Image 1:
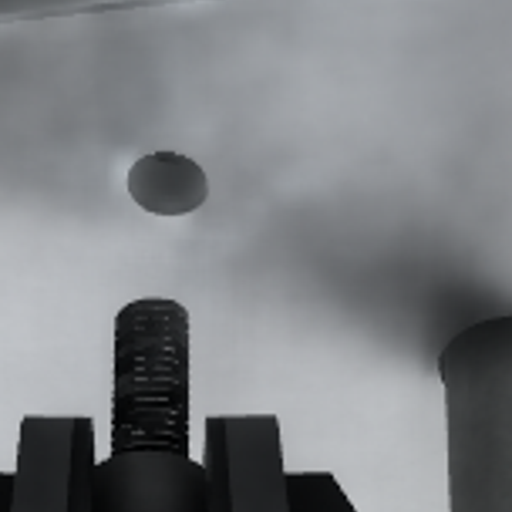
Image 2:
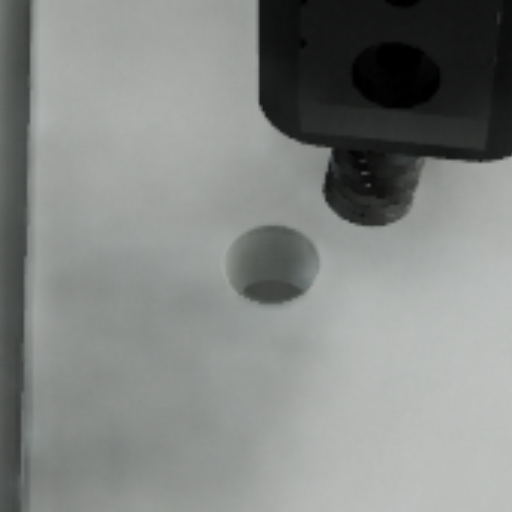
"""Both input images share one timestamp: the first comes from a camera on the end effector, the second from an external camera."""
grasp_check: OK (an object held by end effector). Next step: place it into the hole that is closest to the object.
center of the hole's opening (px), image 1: [166, 185]
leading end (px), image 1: [152, 318]
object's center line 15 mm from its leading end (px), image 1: [150, 435]
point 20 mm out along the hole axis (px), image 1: [145, 315]
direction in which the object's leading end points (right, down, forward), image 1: [0.04, -0.85, 0.52]
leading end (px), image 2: [367, 196]
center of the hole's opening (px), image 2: [271, 263]
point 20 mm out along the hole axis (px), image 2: [271, 128]
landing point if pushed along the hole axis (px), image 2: [362, 275]
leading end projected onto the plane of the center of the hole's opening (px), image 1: [164, 242]

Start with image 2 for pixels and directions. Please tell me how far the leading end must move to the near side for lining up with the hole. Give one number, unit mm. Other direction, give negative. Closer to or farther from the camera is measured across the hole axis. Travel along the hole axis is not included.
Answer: -1.1

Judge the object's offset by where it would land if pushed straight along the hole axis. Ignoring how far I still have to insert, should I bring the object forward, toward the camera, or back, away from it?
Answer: I should bring it back.

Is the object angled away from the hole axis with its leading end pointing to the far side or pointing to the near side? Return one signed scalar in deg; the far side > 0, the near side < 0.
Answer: -5.3

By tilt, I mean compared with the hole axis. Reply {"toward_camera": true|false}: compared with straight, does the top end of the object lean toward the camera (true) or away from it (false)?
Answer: {"toward_camera": false}

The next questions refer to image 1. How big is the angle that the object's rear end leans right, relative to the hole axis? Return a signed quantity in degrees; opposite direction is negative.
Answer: +6.8
